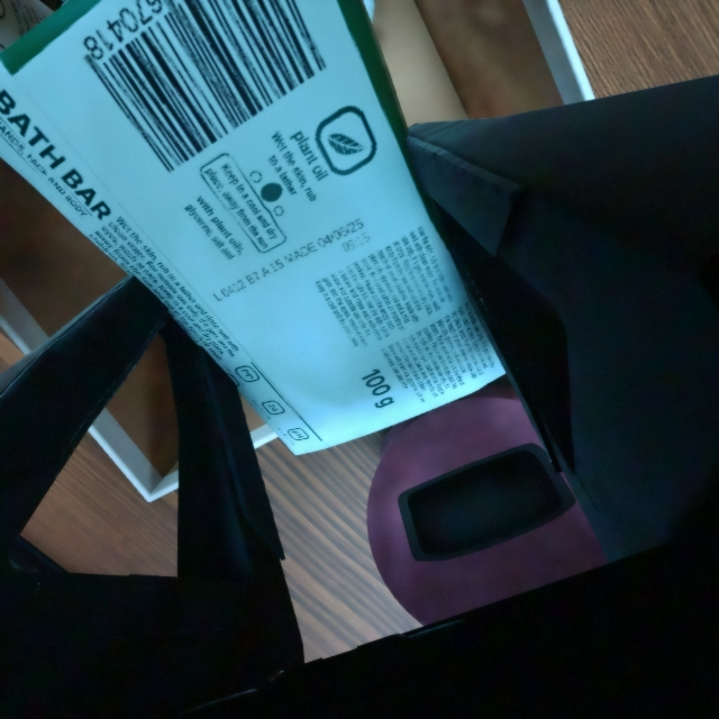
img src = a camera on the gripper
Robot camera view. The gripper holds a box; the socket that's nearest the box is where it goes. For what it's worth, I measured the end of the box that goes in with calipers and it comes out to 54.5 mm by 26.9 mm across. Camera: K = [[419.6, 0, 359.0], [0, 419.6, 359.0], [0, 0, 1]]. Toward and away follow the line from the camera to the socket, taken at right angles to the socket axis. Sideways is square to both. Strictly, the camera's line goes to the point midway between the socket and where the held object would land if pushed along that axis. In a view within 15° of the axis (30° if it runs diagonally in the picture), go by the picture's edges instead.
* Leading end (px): [391, 392]
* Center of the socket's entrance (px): [479, 502]
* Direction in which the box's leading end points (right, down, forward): [0.45, 0.70, 0.56]
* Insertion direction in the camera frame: [0.39, 0.58, 0.72]
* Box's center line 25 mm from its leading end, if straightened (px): [351, 330]
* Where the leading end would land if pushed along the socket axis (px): [464, 504]

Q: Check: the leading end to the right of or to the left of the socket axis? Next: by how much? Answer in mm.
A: 5.9 mm left

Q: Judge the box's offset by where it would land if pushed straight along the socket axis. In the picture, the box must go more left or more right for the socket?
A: More right

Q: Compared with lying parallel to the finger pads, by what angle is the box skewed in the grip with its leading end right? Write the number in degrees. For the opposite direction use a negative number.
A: 1

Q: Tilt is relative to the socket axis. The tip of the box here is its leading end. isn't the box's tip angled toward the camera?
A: yes

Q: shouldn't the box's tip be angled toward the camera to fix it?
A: no

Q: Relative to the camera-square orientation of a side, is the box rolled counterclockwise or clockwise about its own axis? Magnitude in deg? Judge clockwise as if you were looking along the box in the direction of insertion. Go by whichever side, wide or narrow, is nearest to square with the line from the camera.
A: 14 degrees clockwise

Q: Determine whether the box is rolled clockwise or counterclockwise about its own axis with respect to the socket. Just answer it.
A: Clockwise
